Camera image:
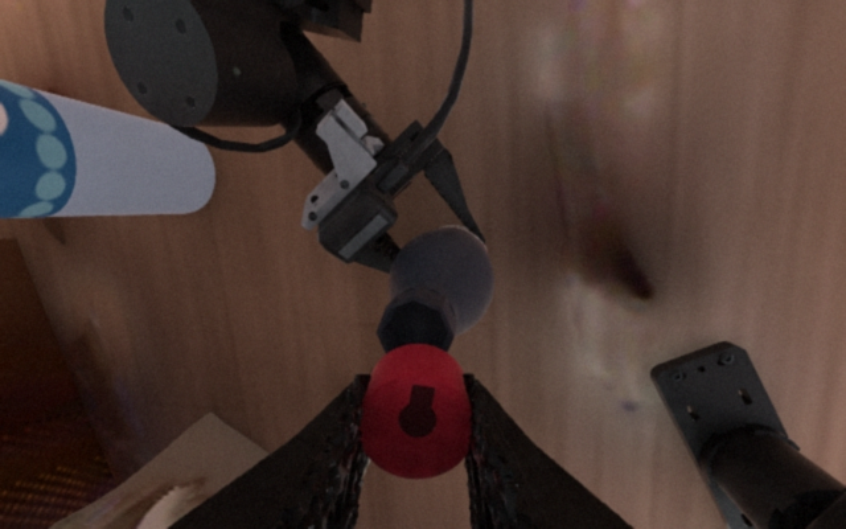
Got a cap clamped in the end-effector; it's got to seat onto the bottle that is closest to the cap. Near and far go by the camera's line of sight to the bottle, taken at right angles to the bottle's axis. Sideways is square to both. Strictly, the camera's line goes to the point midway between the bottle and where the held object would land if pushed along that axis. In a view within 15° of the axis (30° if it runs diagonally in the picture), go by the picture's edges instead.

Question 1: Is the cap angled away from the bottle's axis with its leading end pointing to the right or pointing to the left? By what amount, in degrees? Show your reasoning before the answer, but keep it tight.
Leading end at (418, 388)
10 mm back along its center line: (416, 408)
If it were straight, that would be at (411, 407)
The difference has a component of 5.2 px to the right
At about 3.43 px/mm, that's 5.2 / 3.43 = 1.5 mm
Its rear end leans asin(1.5 / 10) = 9° that way, so its leading end points to the left
Answer: Left, 9°
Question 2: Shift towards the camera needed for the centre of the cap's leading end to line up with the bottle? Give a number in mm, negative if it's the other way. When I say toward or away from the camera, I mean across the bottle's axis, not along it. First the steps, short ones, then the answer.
Leading end at (418, 388), bottle at (414, 334)
Gap along the axis ≈ 4.6 mm
Pushed straight on, it lands at (420, 380)
Its miss has a component of 39.3 px further from the camera
Scale that way ≈ 2.69 px/mm
Offset = 39.3 / 2.69 = 14.6 mm
Answer: +14.6
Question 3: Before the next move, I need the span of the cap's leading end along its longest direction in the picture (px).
97 px
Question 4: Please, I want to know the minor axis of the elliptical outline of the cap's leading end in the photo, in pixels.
87 px
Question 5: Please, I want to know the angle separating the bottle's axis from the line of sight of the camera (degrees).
25°
